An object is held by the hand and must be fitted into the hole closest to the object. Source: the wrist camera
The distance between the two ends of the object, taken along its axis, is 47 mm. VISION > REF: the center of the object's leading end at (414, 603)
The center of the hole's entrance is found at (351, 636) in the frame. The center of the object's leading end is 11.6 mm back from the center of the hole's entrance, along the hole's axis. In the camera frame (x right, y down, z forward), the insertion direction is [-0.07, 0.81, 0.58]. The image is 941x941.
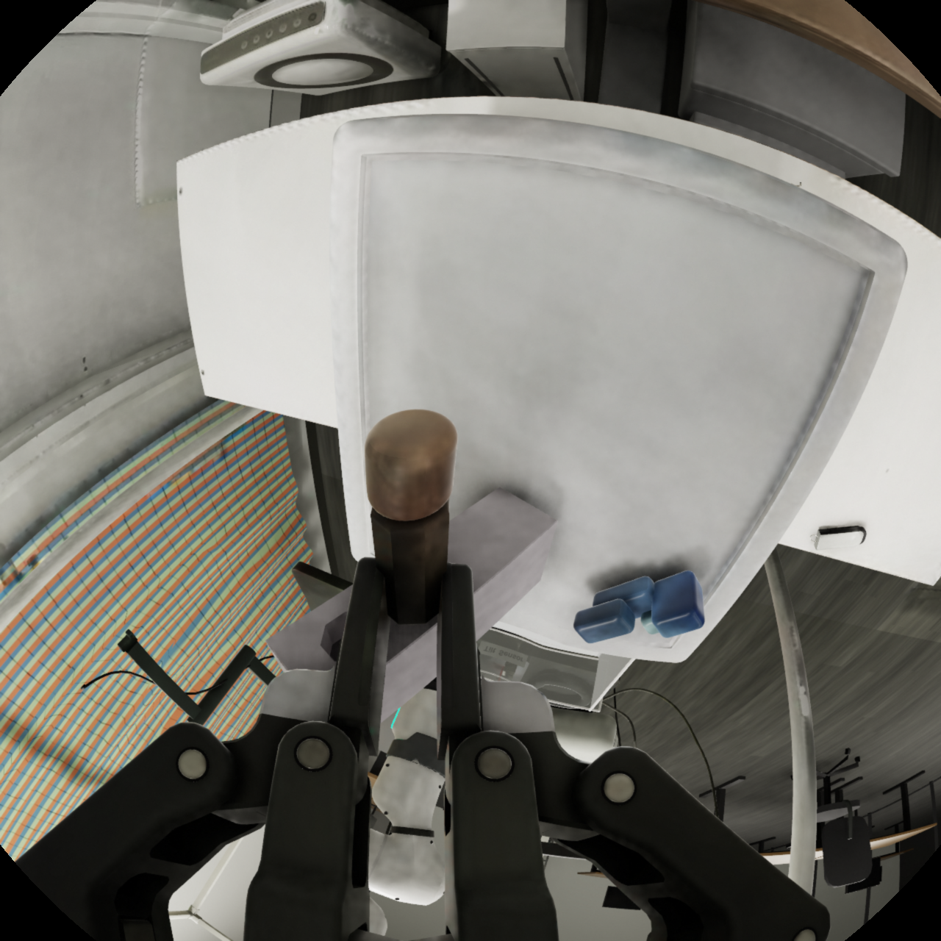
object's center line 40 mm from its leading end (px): (406, 462)
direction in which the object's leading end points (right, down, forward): [-0.06, 0.81, 0.58]
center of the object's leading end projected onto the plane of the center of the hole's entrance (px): (415, 629)
